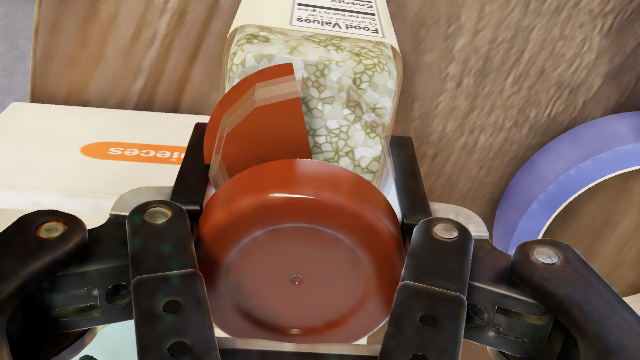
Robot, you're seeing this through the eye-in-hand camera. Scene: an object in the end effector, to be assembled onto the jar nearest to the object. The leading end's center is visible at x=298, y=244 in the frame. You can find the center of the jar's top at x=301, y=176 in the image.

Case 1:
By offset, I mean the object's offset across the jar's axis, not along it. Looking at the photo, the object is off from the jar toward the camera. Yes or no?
No
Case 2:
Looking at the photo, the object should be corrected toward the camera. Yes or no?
Yes
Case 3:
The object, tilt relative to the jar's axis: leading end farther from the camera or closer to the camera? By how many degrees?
closer, 4°
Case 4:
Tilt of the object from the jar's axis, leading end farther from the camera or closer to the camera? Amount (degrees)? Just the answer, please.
closer, 4°
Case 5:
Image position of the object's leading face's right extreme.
x=401, y=249
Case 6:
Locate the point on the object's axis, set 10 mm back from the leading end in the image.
x=297, y=275
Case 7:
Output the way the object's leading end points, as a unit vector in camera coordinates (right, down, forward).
[0.00, -0.56, 0.83]
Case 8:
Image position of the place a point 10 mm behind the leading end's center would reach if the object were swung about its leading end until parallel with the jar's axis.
x=297, y=273
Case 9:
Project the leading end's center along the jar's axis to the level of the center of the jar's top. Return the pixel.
x=299, y=238
